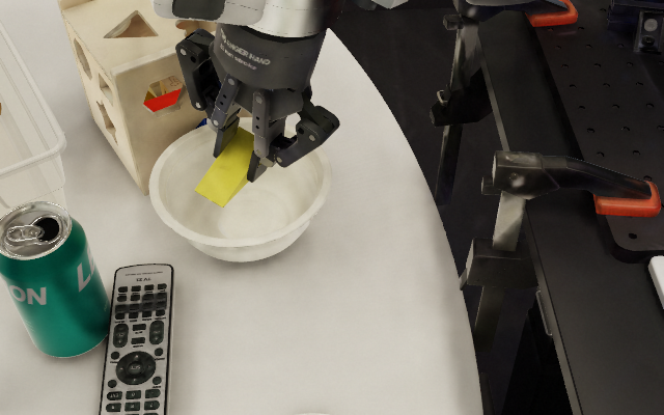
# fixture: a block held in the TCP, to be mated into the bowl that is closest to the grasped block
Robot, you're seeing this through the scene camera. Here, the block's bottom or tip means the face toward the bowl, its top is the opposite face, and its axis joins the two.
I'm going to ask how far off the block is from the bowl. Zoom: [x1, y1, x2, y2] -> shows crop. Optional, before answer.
[30, 0, 410, 380]
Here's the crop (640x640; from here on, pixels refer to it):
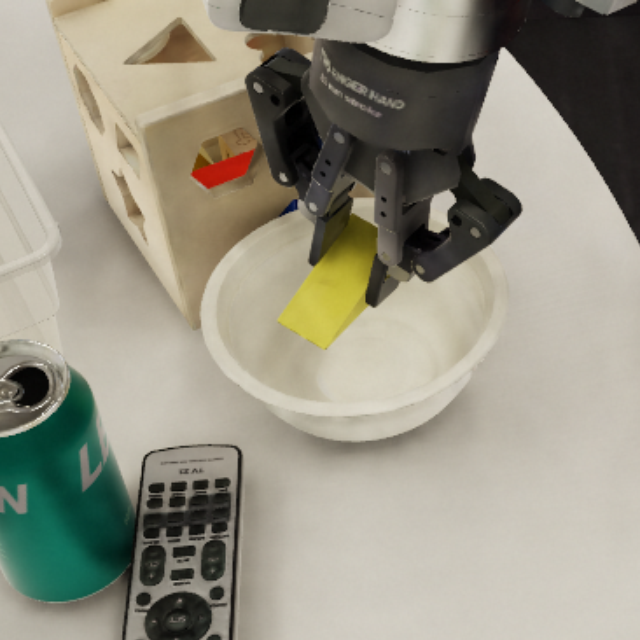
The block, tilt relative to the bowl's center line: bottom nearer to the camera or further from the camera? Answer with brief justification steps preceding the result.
Bottom at (339, 297)
20 mm back along its center line: (338, 271)
If it were straight, that would be at (335, 267)
The difference has a component of 3.5 px nearer to the camera
At about 1.42 px/mm, that's 3.5 / 1.42 = 2.5 mm
Its top leans asin(2.5 / 20) = 7° that way, so its bottom points further from the camera
Answer: Further
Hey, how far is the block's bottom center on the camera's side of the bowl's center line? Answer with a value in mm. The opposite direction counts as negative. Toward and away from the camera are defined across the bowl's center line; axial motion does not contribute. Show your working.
Bottom at (339, 297), bowl at (356, 298)
Gap along the axis ≈ 11.4 mm
Pushed straight in, it lands at (342, 313)
Its miss has a component of 13.2 px nearer to the camera
Scale that way ≈ 1.4 px/mm
Offset = 13.2 / 1.4 = 9.4 mm
Answer: 9.4
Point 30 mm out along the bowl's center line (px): (350, 254)
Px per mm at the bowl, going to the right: 2.0
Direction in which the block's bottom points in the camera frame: [-0.06, 0.60, 0.80]
